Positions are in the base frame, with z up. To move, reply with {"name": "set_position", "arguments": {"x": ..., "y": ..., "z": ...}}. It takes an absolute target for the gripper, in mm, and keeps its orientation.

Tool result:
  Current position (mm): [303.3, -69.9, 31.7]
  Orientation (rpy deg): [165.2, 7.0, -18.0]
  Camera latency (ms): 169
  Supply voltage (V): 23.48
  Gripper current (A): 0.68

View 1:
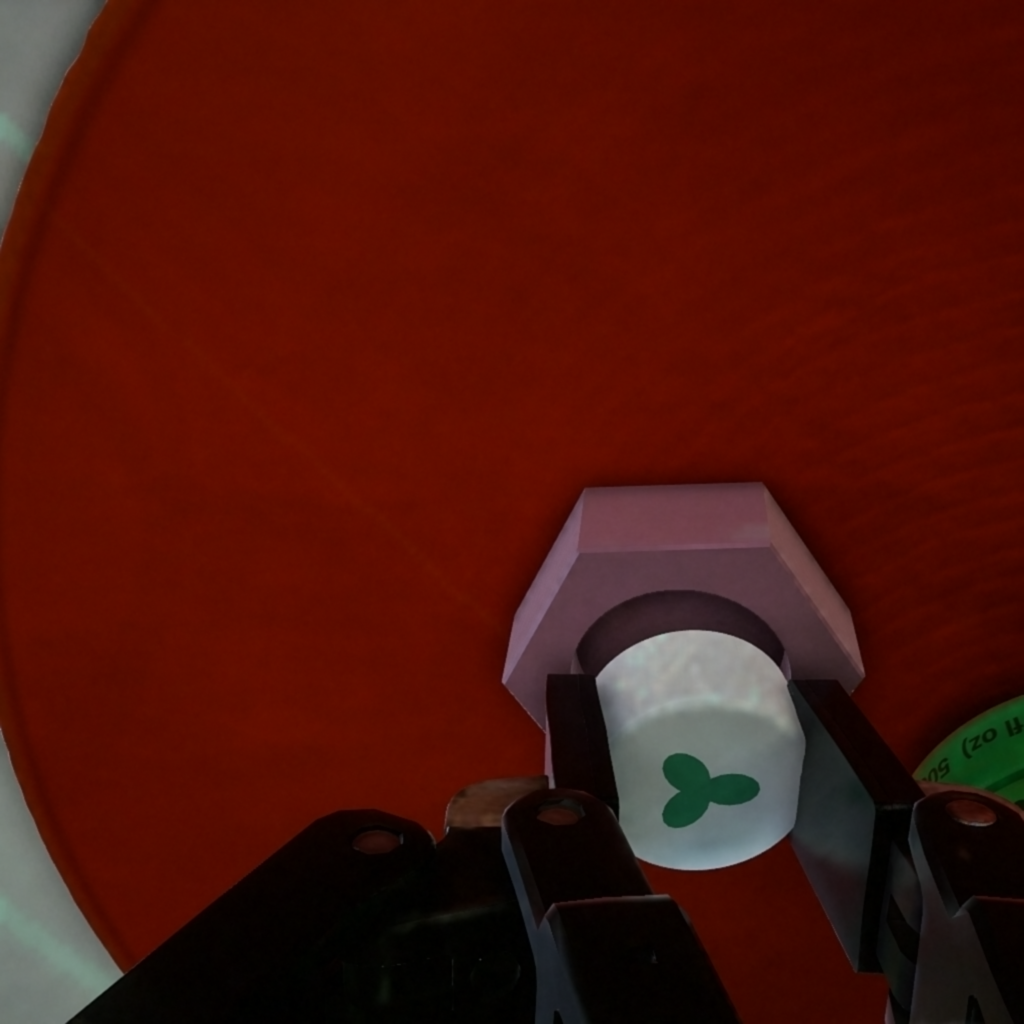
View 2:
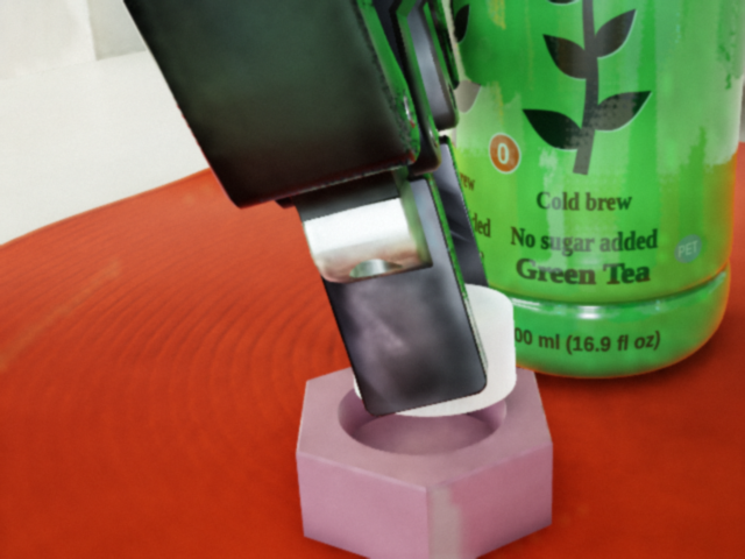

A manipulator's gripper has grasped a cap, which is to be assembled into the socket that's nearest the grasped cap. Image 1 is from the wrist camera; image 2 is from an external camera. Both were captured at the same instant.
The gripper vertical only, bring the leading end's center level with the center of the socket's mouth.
{"name": "set_position", "arguments": {"x": 303.3, "y": -69.9, "z": 27.4}}
